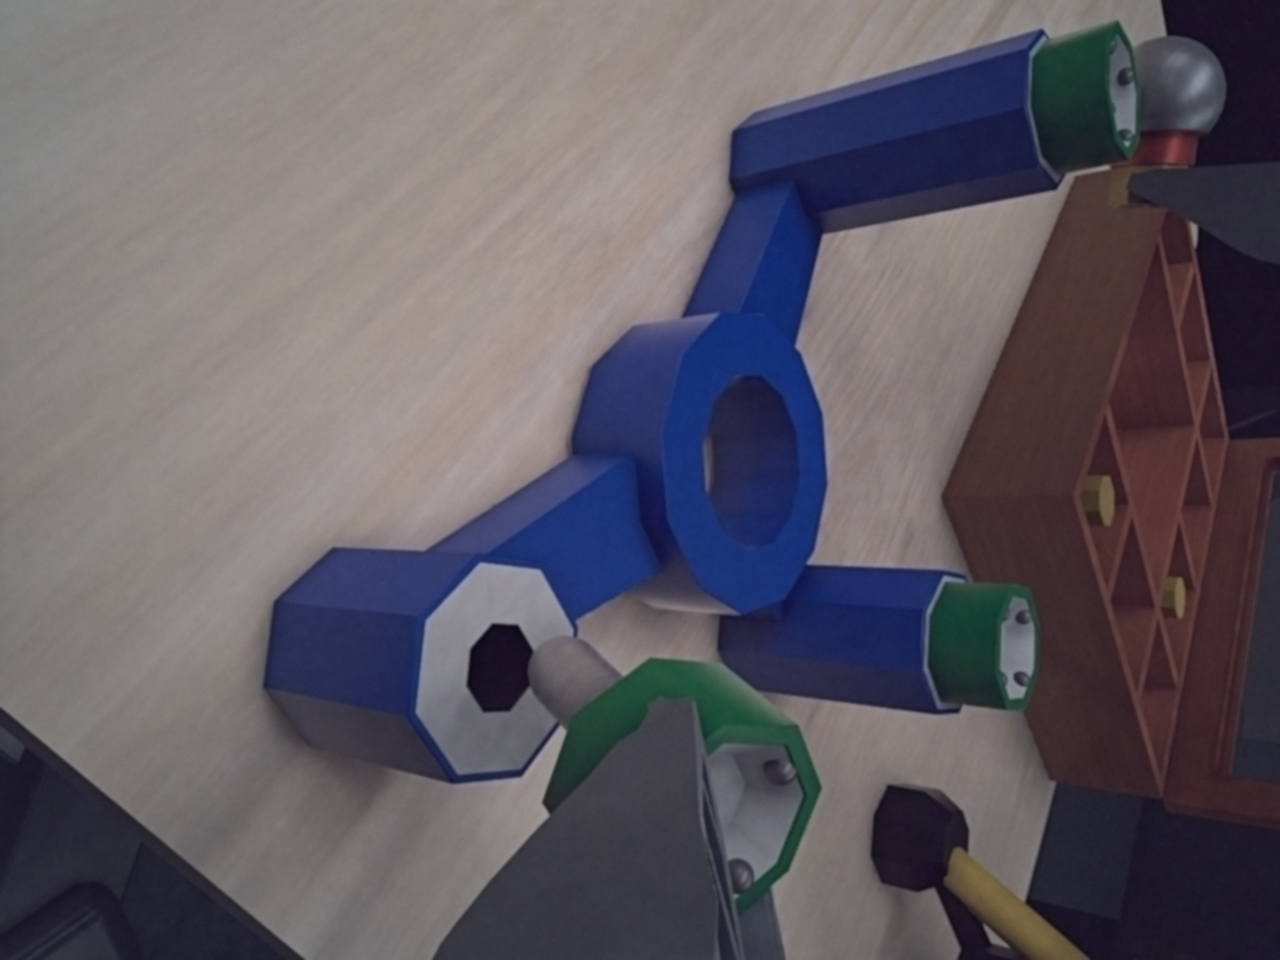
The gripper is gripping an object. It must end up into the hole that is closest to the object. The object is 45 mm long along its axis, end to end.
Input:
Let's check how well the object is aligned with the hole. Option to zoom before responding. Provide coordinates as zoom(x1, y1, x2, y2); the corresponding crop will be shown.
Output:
zoom(340, 490, 680, 830)
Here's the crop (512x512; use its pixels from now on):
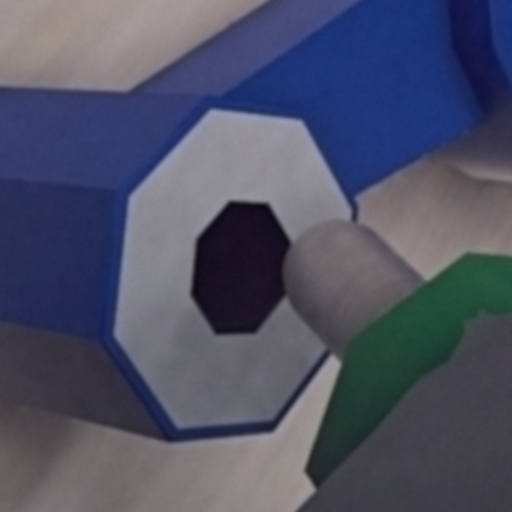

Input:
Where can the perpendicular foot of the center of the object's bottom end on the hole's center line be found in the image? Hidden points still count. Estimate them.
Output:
[313, 277]

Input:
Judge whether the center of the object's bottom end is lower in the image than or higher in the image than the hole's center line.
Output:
higher

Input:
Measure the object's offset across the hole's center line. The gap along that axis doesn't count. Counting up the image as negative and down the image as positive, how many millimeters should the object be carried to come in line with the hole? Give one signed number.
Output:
+2 mm

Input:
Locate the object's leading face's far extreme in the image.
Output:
[362, 269]

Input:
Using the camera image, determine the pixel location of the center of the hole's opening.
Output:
[242, 267]

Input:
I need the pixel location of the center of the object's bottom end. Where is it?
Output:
[323, 259]

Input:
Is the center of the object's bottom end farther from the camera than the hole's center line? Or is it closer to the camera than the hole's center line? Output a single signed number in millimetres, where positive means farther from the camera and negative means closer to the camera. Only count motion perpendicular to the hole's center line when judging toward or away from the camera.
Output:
1

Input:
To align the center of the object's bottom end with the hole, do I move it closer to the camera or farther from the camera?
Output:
closer

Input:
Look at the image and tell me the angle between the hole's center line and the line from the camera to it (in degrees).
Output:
43.8 deg

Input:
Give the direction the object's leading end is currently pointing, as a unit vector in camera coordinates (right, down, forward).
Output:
[-0.52, -0.33, 0.79]

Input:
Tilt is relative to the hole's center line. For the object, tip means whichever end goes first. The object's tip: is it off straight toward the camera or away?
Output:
Away, by 12.5°.

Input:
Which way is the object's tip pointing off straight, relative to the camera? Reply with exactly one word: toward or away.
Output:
away

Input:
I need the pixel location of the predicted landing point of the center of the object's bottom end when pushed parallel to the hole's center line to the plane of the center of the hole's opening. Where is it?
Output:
[252, 250]

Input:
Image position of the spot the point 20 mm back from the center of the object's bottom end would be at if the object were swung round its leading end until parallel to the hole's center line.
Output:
[474, 279]

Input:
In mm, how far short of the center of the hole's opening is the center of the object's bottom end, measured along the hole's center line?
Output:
11 mm
